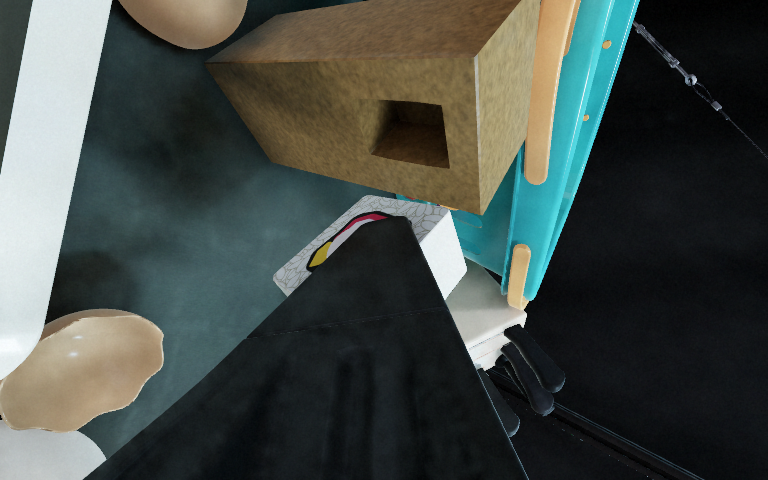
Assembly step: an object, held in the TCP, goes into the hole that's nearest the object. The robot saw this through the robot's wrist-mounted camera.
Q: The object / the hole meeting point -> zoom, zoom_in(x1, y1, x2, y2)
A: zoom_in(160, 0, 570, 410)
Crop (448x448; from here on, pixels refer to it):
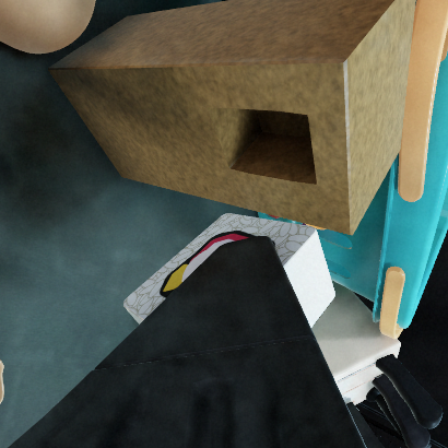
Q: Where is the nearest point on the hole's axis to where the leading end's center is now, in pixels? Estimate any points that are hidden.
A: (213, 204)
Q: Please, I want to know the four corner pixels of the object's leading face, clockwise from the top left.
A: (225, 212), (319, 227), (338, 293), (251, 265)
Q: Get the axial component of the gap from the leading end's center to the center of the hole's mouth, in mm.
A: 25 mm
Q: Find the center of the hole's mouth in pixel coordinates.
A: (261, 146)
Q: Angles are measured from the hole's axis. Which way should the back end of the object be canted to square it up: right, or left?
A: It should be canted right.
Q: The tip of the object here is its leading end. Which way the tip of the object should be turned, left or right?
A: It should be turned to the left.
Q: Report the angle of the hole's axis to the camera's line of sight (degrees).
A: 49°
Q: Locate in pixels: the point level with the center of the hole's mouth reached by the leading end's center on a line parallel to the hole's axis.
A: (320, 187)
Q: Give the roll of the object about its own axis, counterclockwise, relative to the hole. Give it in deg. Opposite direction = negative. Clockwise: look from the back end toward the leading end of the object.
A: +13
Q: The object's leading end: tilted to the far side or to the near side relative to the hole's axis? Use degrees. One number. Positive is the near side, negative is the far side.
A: -1
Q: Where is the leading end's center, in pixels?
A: (278, 250)
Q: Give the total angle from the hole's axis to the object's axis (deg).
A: 9°
